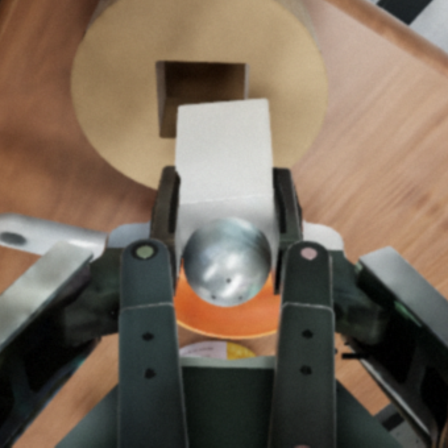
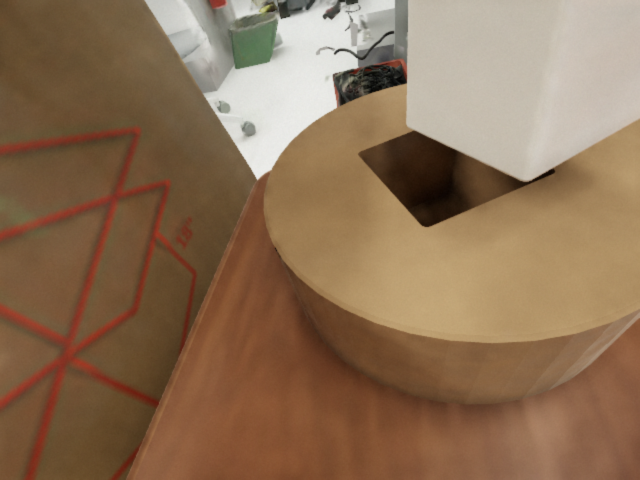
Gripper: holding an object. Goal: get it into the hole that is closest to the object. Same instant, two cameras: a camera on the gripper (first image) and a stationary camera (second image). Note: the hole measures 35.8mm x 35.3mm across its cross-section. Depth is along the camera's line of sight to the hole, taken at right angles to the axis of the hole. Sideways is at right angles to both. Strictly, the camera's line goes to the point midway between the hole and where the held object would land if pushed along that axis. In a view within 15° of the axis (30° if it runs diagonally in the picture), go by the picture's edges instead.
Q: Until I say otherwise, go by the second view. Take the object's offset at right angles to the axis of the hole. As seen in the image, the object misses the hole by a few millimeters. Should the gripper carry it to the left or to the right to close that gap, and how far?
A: To the left, 13.5 mm

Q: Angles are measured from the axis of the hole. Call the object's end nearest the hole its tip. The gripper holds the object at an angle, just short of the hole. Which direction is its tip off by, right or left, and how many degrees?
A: Right, 3.2 degrees

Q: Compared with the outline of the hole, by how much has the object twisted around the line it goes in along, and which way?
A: Anticlockwise, 7.2°.

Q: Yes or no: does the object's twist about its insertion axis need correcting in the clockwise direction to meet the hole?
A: Yes

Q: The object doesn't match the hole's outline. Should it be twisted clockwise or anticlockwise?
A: clockwise

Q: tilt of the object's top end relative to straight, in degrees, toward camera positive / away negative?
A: -3.1°

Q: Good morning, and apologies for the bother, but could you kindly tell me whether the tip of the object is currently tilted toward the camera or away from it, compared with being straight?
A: Toward

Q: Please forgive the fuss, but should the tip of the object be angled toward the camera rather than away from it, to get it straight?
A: No

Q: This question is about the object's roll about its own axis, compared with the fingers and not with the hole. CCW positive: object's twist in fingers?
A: +7.9°

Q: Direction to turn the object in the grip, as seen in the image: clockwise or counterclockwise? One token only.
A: clockwise

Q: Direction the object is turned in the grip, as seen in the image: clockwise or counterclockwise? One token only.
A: counterclockwise
